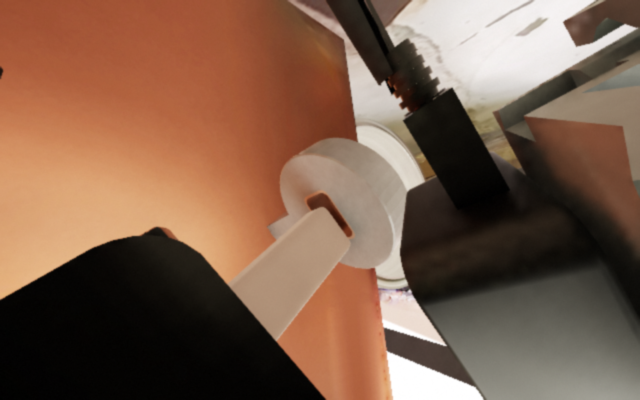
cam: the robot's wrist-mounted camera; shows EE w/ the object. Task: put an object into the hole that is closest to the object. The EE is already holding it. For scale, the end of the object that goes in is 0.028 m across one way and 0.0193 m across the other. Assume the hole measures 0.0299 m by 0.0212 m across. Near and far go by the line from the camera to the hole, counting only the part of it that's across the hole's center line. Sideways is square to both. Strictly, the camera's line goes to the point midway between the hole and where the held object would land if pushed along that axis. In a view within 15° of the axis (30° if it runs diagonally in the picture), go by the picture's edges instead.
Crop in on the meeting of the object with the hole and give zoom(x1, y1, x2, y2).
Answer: zoom(250, 160, 420, 330)
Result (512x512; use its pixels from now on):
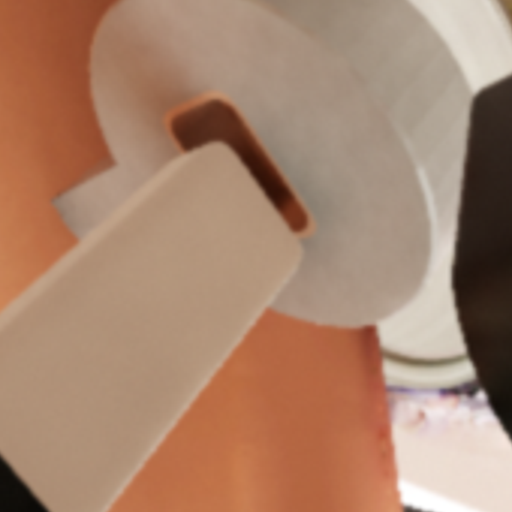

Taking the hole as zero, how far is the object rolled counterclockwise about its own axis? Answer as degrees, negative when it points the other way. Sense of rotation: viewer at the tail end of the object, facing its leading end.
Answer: 2

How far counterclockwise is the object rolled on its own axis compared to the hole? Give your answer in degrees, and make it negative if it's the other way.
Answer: 2

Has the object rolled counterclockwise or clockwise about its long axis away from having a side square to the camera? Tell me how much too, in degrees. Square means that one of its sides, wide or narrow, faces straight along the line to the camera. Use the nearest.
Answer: Clockwise, 18 degrees

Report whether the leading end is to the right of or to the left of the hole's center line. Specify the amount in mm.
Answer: Right, 4.7 mm

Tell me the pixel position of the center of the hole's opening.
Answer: (236, 172)

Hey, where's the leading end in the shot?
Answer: (243, 200)

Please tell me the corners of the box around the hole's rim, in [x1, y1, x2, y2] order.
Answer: [162, 93, 317, 239]

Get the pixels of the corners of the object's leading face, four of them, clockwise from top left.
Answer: (179, 156), (228, 134), (312, 248), (255, 259)

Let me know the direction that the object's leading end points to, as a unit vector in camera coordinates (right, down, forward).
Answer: [0.60, -0.53, 0.60]

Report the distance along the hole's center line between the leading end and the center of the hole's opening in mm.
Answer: 2.1 mm

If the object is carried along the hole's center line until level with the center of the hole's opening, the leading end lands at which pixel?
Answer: (249, 194)

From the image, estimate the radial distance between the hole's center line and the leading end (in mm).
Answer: 5.0 mm
